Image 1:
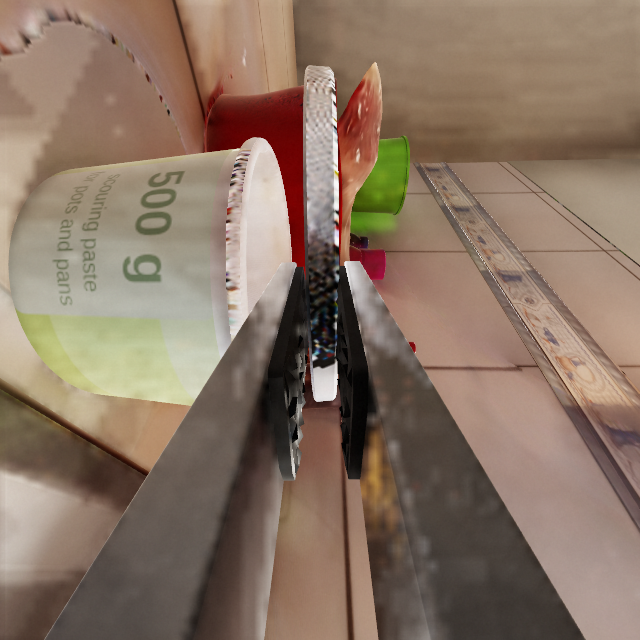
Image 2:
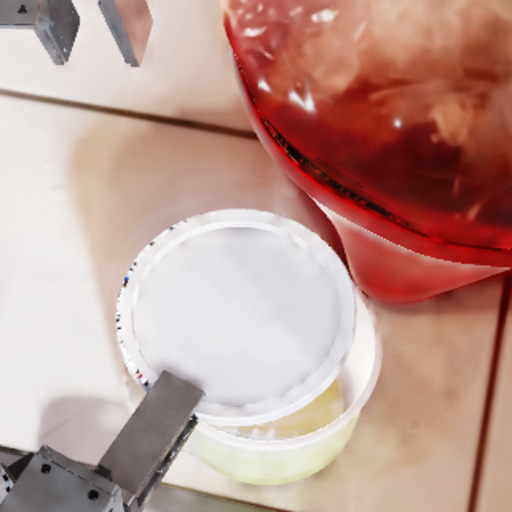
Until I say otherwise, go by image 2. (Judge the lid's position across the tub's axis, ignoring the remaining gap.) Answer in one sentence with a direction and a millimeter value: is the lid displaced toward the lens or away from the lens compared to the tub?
It is displaced 7.2 mm away from the lens.
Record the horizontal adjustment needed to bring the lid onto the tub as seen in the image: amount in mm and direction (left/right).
15.1 mm right
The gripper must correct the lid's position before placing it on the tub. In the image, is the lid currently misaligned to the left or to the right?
To the left
